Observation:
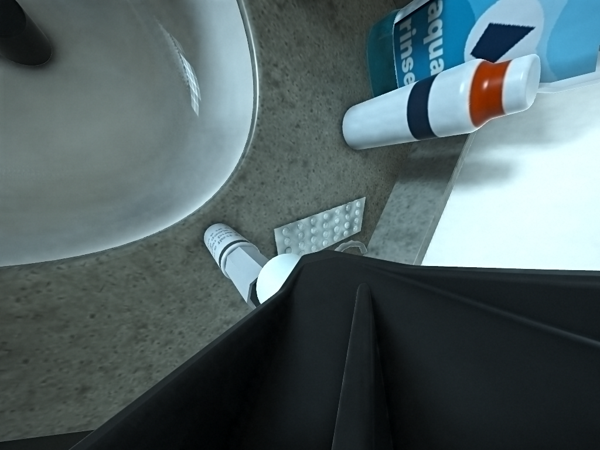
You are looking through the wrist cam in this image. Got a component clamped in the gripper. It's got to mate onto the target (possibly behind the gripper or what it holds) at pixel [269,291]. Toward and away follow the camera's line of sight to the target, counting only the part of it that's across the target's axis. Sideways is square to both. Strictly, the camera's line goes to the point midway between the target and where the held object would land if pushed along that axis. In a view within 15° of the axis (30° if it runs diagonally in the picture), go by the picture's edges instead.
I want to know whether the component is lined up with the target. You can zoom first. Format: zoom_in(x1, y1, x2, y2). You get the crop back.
zoom_in(210, 220, 340, 350)
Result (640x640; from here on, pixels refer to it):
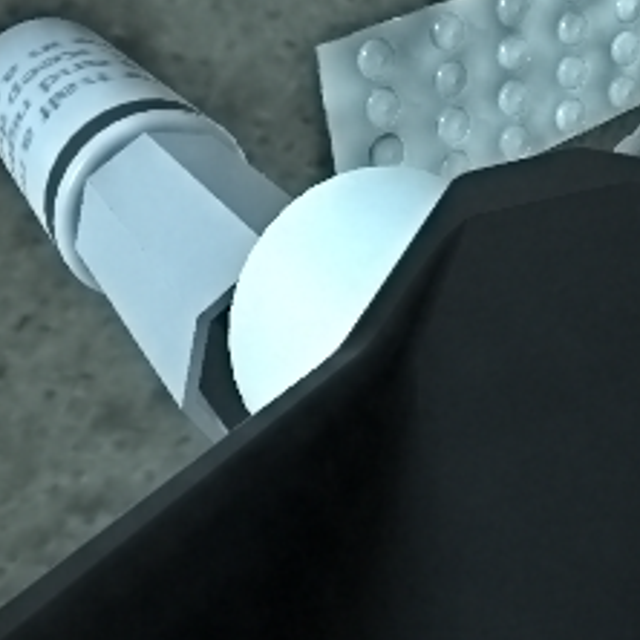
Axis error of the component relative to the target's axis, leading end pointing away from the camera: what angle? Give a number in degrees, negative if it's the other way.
6
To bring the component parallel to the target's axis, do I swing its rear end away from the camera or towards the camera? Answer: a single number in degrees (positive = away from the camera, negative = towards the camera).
6
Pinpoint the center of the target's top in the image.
[295, 353]
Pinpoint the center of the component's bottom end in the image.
[363, 304]
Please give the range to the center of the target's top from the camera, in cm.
11.2 cm
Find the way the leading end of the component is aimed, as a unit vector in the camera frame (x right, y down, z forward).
[-0.49, -0.10, 0.86]
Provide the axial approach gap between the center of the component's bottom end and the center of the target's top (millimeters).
4.0
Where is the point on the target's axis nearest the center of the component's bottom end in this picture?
[312, 371]
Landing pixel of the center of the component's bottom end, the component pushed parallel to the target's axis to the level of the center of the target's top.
[346, 288]
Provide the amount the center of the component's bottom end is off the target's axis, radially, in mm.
8.2
